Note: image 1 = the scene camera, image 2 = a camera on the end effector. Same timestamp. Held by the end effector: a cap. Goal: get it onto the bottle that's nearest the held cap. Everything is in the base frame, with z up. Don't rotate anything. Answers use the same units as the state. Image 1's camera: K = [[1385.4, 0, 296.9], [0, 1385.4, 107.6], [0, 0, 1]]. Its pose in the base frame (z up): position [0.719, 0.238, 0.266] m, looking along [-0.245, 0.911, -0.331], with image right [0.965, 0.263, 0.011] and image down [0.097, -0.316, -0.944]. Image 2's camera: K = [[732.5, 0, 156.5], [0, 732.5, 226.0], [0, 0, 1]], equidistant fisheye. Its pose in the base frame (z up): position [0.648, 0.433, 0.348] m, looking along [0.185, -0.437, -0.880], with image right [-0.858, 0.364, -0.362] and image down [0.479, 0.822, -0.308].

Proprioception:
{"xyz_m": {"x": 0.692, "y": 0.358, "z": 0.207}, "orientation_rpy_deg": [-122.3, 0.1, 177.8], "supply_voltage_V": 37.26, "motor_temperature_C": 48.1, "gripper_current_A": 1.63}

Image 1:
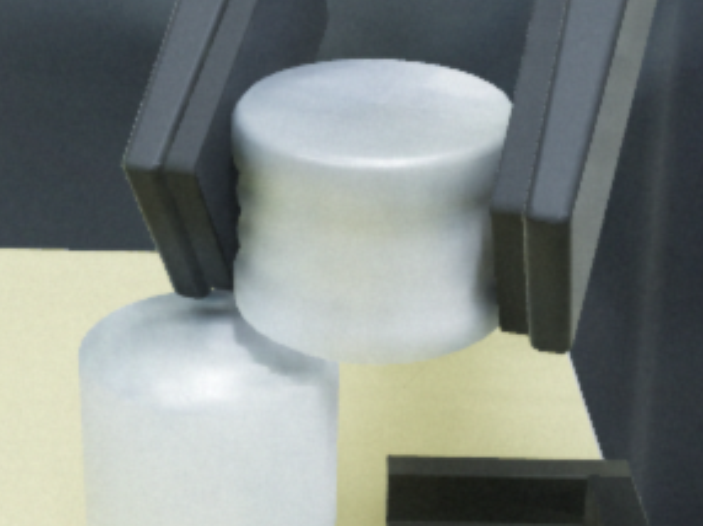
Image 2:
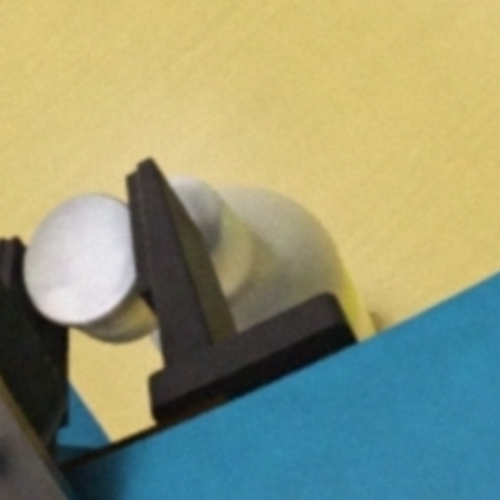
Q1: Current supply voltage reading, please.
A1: 37.26 V
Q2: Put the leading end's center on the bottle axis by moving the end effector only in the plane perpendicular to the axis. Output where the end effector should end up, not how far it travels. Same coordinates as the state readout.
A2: {"x": 0.677, "y": 0.350, "z": 0.207}
